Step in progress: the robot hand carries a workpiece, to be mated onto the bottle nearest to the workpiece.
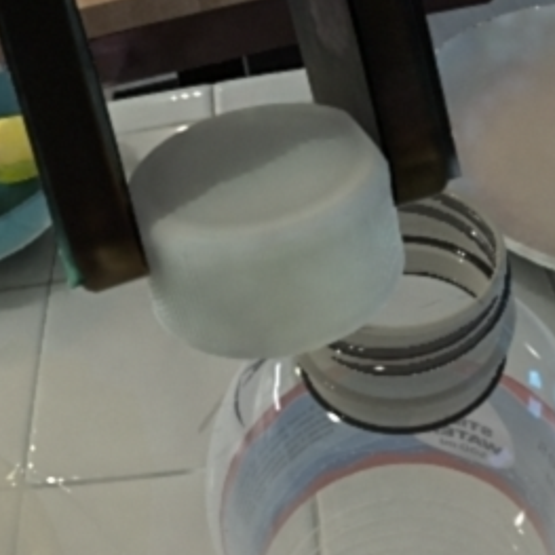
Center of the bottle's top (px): [397, 248]
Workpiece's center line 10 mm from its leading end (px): [257, 187]
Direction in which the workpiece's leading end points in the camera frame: [0.19, 0.81, 0.56]
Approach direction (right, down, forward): [0.16, 0.73, 0.66]
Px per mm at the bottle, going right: 9.0
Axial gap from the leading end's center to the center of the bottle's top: 4.9 mm
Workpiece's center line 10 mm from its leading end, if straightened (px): [261, 195]
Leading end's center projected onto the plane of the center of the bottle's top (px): [282, 302]

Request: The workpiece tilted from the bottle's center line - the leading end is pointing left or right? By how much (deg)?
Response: 2° right

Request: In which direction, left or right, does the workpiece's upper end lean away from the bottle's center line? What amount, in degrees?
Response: 2° left

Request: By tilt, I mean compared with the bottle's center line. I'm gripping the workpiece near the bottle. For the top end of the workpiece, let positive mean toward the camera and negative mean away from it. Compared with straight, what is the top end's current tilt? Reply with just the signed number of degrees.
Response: -7

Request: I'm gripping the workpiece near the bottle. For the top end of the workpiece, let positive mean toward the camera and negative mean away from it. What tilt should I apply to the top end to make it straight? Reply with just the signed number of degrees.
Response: 7

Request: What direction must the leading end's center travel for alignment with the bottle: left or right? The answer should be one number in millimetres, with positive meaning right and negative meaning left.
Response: 13.0

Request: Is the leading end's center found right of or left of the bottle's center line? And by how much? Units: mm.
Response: 13.0 mm left

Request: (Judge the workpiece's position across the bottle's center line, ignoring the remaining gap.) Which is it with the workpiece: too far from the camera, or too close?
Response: Too close to the camera, 6.1 mm.

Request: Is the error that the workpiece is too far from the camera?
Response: No
